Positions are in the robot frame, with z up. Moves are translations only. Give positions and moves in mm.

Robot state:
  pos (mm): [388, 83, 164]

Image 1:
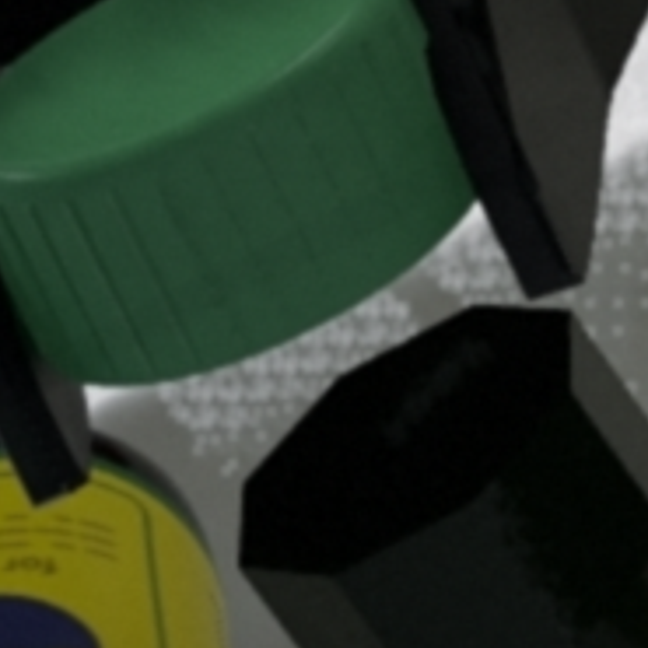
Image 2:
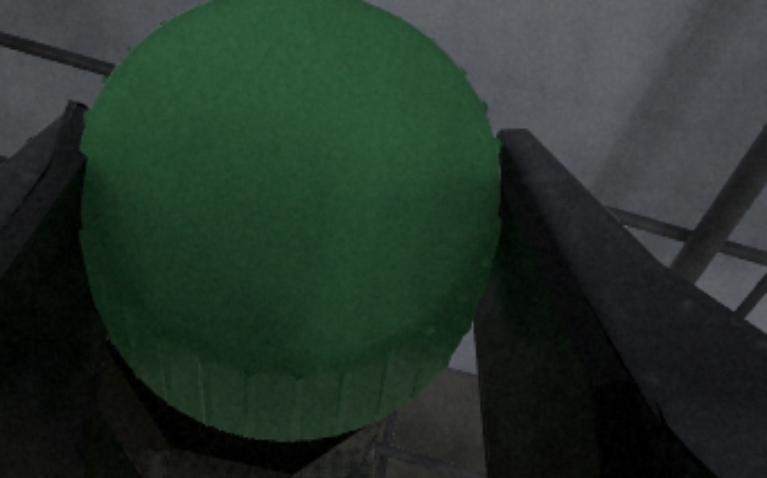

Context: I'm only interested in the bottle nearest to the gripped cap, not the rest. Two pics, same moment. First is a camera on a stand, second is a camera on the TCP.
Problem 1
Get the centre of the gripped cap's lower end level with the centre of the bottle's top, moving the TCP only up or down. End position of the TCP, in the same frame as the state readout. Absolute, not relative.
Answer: [388, 83, 146]
